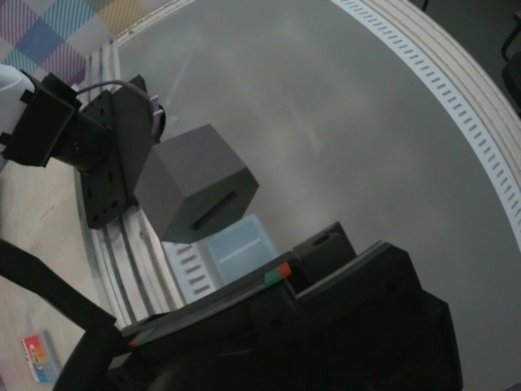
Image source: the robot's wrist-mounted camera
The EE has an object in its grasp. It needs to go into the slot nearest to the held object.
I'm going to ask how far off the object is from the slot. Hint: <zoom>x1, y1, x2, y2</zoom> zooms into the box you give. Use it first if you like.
<zoom>140, 170, 280, 310</zoom>
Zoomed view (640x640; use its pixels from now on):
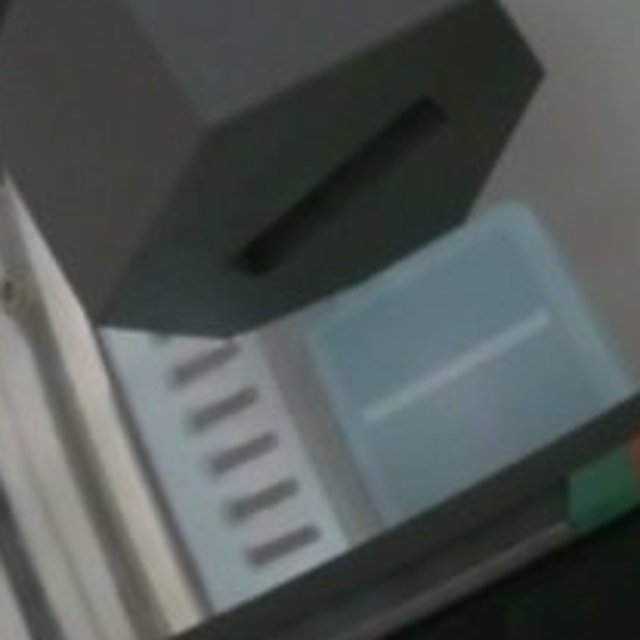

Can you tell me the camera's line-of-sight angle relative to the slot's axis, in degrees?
69

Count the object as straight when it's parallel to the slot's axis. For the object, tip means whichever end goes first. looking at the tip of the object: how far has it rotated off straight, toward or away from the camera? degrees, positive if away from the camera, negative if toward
+10°

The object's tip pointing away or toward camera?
away

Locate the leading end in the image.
(418, 271)

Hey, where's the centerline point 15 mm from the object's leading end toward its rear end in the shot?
(461, 360)

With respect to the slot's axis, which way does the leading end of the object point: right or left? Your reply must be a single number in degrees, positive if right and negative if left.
+11

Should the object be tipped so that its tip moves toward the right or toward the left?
Its tip should move toward the left.

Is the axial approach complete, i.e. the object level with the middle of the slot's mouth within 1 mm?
no

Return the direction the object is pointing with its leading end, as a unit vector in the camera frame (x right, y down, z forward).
[-0.45, -0.76, 0.48]

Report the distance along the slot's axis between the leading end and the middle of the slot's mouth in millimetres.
17 mm

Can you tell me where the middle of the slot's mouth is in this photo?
(338, 191)

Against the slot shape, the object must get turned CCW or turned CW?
CCW

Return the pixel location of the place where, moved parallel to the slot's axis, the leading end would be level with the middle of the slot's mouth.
(351, 181)
